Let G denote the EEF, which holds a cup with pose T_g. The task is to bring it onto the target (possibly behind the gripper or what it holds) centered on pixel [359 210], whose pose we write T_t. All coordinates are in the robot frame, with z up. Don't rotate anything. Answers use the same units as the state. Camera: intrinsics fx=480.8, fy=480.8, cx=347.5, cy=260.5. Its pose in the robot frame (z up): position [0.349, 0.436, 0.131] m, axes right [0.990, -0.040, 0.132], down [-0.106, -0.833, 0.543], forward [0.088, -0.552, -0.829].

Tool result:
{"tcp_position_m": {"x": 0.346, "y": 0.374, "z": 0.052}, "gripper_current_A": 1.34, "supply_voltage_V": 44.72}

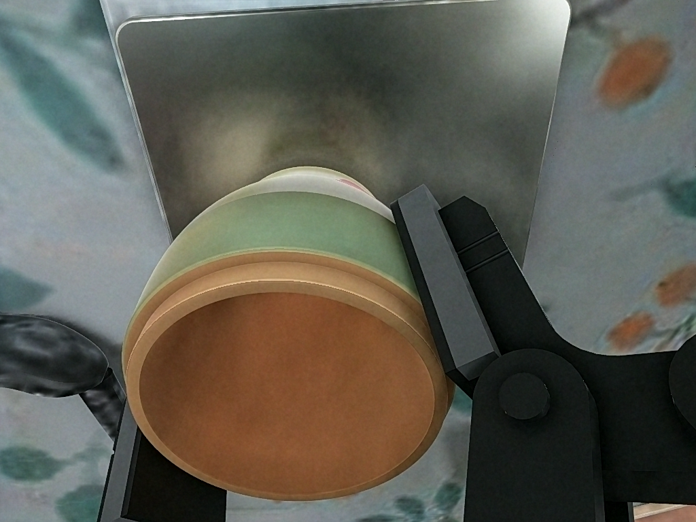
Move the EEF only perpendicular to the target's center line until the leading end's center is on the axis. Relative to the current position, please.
{"x": 0.014, "y": 0.004, "z": 0.000}
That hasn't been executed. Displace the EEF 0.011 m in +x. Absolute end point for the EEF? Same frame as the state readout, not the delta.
{"x": 0.357, "y": 0.374, "z": 0.052}
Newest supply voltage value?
44.72 V
